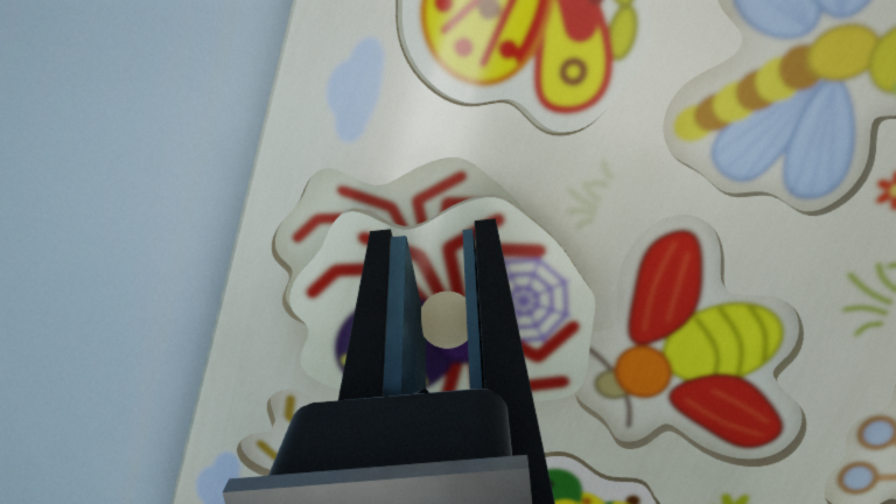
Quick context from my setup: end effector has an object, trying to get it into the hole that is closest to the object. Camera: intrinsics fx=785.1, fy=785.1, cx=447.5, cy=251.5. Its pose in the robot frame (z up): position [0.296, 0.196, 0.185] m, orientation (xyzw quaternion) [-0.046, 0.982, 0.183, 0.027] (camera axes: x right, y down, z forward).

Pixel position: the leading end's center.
(441,322)

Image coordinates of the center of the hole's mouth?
(409,273)

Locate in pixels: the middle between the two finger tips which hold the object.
(441,281)

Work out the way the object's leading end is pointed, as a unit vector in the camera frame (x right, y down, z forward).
[0.04, -0.26, 0.97]

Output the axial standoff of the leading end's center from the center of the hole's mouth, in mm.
18 mm

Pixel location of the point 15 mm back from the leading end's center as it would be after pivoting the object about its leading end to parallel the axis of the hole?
(436,354)

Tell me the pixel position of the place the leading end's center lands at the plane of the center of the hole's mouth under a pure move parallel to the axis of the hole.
(447,290)

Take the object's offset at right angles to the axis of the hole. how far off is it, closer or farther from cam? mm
farther, 2 mm

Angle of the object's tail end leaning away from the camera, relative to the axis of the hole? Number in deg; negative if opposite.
-6

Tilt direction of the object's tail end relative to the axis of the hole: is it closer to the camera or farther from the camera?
Closer

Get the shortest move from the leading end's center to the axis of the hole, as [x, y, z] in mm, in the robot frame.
[9.7, -3.5, 0.0]

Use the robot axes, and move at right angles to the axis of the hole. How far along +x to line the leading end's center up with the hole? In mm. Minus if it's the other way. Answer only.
10

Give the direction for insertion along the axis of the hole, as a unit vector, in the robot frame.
[0.00, 0.00, -1.00]

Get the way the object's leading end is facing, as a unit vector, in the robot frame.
[0.02, 0.11, -0.99]

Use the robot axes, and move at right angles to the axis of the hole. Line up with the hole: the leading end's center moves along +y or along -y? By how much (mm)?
-y, 4 mm
